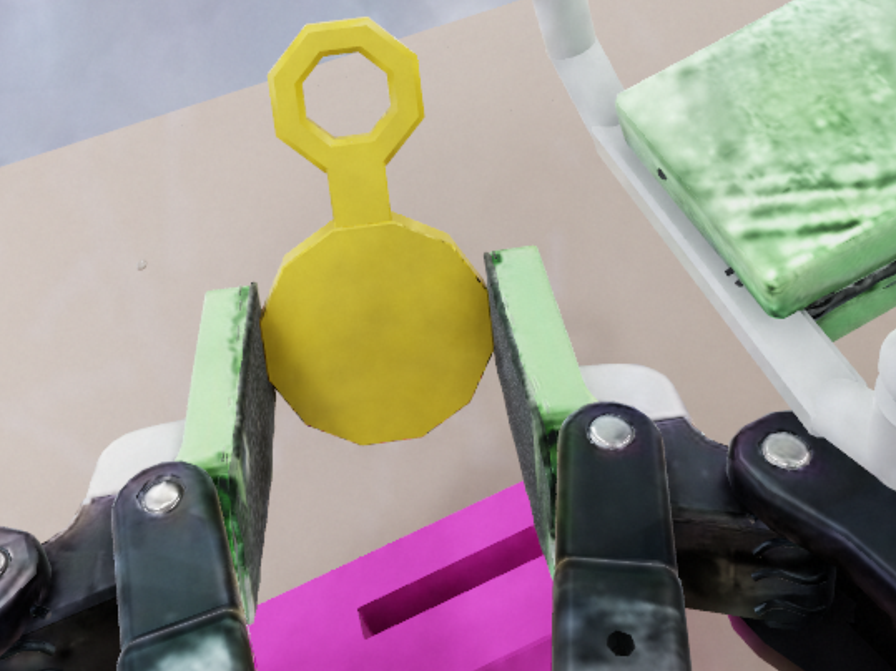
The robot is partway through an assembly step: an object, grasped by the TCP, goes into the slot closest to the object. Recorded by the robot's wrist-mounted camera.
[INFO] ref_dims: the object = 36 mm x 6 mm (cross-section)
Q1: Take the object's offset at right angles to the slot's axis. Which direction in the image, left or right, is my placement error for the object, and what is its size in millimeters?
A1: Right, 0.6 mm
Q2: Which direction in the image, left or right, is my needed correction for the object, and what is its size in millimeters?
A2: Left, 0.6 mm
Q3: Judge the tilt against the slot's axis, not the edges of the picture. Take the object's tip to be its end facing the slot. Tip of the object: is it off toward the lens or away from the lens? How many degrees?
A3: Toward the lens, 11°
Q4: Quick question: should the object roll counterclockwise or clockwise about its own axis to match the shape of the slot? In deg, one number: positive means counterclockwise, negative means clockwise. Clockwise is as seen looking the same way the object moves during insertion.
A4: 7
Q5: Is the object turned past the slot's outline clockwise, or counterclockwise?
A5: clockwise
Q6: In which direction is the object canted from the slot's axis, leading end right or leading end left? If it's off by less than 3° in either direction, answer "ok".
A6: Left
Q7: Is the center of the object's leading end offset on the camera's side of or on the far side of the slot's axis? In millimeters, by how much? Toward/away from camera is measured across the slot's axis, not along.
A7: 0.3 mm to the far side
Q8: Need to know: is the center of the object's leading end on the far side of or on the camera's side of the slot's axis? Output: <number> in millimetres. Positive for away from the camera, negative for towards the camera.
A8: 0.3
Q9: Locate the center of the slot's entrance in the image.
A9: (456, 578)
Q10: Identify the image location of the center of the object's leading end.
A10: (391, 433)
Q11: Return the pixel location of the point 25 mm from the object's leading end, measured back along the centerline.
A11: (371, 286)
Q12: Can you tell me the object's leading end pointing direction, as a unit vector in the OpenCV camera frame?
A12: [0.12, 0.98, 0.15]
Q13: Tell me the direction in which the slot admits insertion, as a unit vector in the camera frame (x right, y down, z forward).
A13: [0.34, 0.86, 0.39]
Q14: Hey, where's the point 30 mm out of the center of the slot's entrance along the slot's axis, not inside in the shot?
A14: (397, 456)
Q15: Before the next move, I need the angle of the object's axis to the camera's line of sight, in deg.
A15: 62
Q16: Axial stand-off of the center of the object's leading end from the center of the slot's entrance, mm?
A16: 34.5 mm
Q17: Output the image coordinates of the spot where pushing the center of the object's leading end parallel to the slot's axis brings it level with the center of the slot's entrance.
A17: (459, 575)
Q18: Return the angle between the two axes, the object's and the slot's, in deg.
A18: 20
